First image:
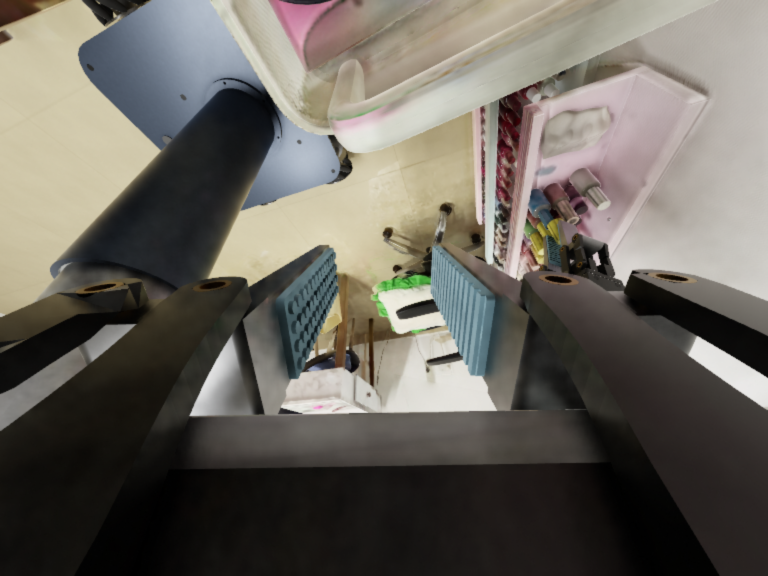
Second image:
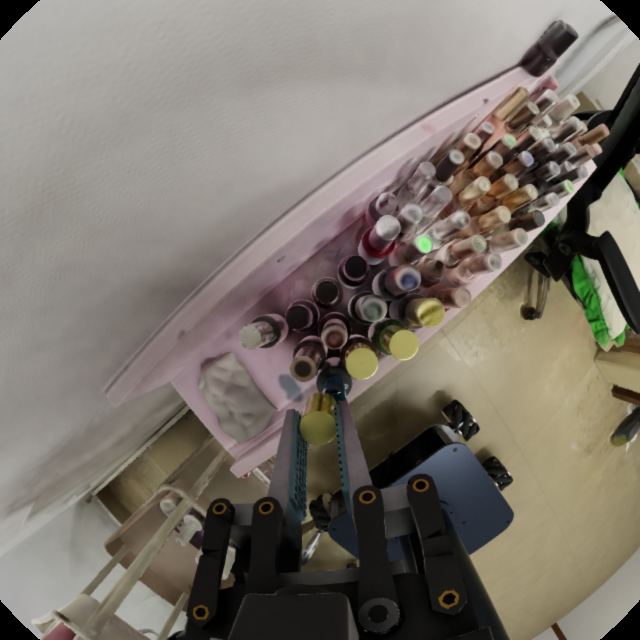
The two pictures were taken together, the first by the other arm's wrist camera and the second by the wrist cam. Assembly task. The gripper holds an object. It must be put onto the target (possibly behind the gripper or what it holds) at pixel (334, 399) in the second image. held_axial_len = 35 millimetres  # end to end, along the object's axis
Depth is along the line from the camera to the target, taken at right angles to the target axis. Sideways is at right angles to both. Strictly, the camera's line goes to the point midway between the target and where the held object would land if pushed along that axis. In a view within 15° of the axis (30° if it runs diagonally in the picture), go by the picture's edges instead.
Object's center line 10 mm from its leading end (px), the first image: [557, 228]
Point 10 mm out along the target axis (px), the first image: [553, 230]
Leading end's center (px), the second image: [320, 407]
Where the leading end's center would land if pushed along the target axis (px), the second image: [321, 405]
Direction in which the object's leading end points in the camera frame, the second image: [0.04, -0.03, 1.00]
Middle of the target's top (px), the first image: [550, 226]
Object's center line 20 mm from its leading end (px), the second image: [319, 418]
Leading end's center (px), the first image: [554, 223]
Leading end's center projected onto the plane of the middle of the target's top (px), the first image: [553, 221]
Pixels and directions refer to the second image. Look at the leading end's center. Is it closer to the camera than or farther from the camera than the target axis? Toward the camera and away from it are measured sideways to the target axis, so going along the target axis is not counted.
Farther
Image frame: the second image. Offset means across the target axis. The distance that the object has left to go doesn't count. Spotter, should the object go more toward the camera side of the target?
Yes
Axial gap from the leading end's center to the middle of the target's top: 5.0 mm
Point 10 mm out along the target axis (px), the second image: [333, 404]
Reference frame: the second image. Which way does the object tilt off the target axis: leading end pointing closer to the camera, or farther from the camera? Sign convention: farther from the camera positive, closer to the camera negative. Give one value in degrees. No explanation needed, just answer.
1
